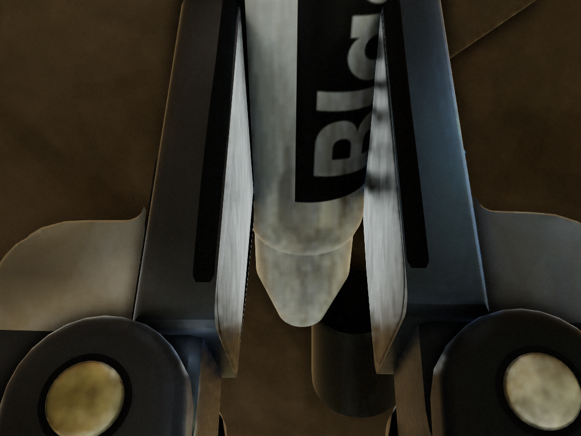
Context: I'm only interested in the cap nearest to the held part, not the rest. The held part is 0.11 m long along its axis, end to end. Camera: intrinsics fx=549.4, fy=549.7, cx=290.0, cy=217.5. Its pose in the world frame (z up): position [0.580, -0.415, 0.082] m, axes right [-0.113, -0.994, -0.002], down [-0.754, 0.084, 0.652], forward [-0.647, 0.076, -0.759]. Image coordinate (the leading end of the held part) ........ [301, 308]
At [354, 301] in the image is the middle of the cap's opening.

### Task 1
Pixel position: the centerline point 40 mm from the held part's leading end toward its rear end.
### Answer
[308, 82]
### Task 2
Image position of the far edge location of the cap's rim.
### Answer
[350, 271]
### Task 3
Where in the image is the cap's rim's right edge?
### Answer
[396, 297]
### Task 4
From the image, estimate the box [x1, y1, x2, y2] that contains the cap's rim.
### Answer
[313, 271, 397, 335]
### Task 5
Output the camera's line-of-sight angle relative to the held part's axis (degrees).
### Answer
42°
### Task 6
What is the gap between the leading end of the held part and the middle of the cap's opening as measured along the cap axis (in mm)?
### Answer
4 mm
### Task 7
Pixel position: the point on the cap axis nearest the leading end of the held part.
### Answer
[353, 283]
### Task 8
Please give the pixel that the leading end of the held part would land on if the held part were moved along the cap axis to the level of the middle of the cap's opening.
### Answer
[304, 325]
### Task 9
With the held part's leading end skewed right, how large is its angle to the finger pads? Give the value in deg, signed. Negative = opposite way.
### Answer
0
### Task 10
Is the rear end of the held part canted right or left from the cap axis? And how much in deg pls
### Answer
Right, 7°
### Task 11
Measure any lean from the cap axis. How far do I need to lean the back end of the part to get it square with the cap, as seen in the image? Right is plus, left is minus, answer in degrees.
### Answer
-7°
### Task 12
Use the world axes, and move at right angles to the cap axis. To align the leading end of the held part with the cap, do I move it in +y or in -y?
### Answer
-y
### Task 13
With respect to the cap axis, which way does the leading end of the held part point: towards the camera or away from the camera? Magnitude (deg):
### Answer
Towards, 1°
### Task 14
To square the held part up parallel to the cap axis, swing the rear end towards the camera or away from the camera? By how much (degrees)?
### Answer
Towards, 1°
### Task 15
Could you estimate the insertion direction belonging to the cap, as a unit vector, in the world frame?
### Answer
[-1.00, 0.00, 0.01]
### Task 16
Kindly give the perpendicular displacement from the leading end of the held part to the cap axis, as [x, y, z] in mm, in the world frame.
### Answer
[0.0, -9.0, -4.5]
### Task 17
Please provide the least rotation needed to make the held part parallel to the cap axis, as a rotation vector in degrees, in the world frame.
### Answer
[0, -1, 7]
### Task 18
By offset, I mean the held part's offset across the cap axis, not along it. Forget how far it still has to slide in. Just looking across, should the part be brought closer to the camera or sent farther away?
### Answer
farther away
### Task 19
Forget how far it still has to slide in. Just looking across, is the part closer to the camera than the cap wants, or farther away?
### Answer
closer
